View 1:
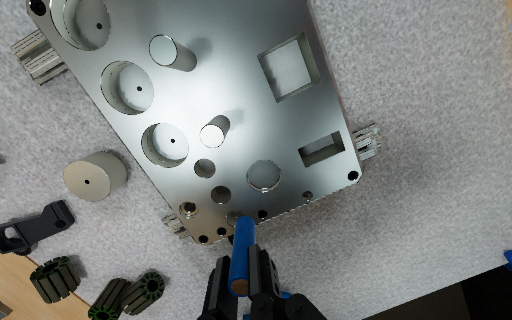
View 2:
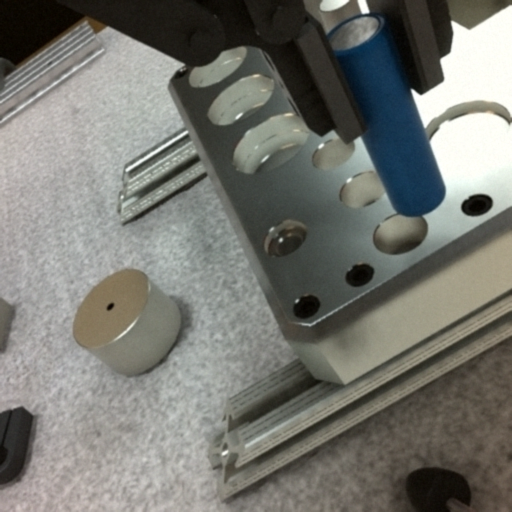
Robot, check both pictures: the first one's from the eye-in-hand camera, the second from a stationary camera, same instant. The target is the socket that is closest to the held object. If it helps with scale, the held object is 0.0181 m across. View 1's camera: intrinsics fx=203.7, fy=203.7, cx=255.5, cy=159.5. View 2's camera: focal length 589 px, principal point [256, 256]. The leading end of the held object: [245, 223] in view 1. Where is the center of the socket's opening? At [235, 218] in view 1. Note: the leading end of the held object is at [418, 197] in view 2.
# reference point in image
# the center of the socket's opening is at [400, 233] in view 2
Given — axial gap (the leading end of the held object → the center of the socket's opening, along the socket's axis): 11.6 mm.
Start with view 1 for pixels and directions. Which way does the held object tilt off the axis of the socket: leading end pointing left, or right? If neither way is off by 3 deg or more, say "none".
none
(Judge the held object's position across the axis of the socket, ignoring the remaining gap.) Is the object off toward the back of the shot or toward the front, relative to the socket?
Toward the front
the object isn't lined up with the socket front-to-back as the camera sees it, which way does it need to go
back, away from the camera
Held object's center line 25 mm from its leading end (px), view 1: [244, 243]
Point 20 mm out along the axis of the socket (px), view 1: [234, 232]
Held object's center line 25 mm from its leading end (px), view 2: [396, 142]
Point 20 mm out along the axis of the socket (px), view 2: [382, 193]
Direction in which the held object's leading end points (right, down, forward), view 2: [0.45, 0.61, 0.65]
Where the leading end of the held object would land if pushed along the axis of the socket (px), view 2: [427, 220]
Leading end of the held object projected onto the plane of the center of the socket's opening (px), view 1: [245, 216]
